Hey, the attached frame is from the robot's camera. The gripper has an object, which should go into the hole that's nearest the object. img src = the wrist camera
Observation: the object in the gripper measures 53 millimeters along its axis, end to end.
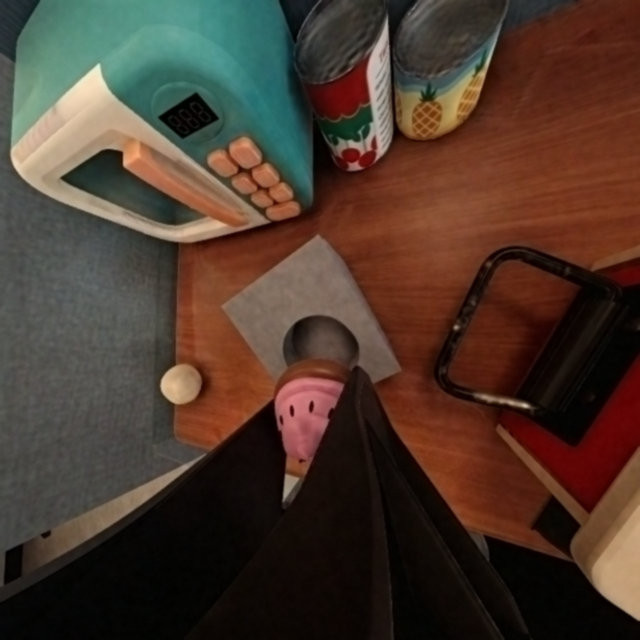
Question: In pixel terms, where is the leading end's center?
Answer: (327, 374)
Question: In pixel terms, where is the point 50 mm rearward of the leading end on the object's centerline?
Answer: (310, 450)
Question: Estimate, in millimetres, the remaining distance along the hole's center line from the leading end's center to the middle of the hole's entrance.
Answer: 13.5 mm
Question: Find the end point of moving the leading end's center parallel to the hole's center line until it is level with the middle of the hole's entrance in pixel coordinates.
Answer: (330, 364)
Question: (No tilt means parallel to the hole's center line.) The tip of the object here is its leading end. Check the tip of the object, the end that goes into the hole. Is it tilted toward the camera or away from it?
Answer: Toward the camera
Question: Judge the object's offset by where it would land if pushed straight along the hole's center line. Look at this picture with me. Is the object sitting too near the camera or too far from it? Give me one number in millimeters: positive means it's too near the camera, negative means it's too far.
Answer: -6.0 mm
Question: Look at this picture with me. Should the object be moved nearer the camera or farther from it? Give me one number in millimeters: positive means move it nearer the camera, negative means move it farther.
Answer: +6.0 mm
